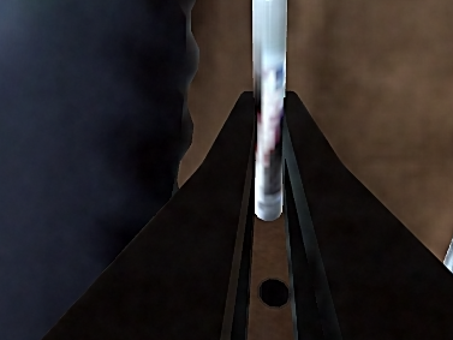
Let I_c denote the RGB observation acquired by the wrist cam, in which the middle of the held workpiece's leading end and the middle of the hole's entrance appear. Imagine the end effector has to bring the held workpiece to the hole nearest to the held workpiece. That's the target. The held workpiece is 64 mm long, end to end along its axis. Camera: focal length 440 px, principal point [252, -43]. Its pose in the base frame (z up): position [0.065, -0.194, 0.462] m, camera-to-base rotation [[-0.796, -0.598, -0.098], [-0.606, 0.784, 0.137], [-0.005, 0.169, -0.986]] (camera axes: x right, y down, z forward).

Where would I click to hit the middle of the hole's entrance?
[274, 292]
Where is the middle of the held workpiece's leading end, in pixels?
[268, 210]
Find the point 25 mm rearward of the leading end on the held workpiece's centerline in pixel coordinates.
[268, 135]
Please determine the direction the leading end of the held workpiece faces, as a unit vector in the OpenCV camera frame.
[0.01, 0.93, 0.36]
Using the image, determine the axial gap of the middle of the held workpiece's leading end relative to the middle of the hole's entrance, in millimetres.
23
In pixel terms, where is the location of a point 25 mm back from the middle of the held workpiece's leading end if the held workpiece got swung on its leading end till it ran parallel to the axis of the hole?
[275, 122]
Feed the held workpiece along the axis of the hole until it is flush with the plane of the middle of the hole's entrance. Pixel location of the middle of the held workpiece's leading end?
[262, 285]
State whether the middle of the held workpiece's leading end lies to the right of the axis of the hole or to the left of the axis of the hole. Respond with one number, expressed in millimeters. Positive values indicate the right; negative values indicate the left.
-3
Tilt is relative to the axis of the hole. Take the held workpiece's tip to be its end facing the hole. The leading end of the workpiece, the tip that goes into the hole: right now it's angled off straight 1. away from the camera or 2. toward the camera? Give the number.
1
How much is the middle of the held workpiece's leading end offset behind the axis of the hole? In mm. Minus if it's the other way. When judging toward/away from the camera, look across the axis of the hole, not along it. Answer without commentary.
+2
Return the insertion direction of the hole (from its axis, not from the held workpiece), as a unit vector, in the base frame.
[-0.55, 0.83, 0.00]
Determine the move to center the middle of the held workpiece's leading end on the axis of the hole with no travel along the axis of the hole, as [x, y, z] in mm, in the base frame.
[-2.6, -1.7, 1.9]
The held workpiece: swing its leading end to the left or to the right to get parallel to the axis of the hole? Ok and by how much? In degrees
3 degrees left
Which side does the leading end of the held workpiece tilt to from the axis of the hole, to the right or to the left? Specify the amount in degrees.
3 degrees right
